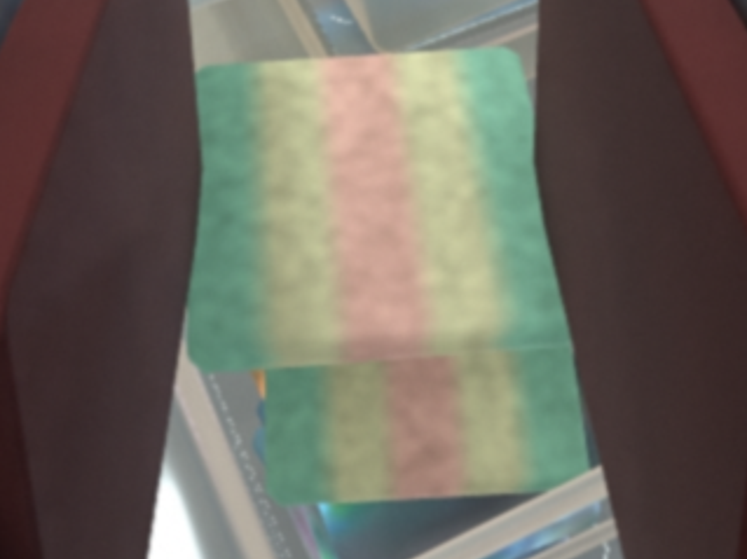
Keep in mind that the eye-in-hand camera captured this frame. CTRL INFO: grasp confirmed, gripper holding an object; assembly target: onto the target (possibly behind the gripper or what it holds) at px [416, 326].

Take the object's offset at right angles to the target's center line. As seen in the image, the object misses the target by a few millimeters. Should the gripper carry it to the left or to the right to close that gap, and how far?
To the right, 3.1 mm
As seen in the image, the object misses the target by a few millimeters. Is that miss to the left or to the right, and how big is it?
To the left, 3.1 mm
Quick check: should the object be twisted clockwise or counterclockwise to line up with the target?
clockwise
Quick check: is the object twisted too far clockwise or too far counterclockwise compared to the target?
counterclockwise
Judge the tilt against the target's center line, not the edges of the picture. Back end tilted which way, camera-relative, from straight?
Away from the camera.
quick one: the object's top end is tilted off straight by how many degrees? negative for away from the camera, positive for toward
-13°
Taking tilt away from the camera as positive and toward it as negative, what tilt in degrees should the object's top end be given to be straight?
-13°
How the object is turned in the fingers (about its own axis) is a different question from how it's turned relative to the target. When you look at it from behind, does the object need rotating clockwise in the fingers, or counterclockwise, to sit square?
clockwise
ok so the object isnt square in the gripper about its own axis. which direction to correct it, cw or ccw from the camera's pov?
cw
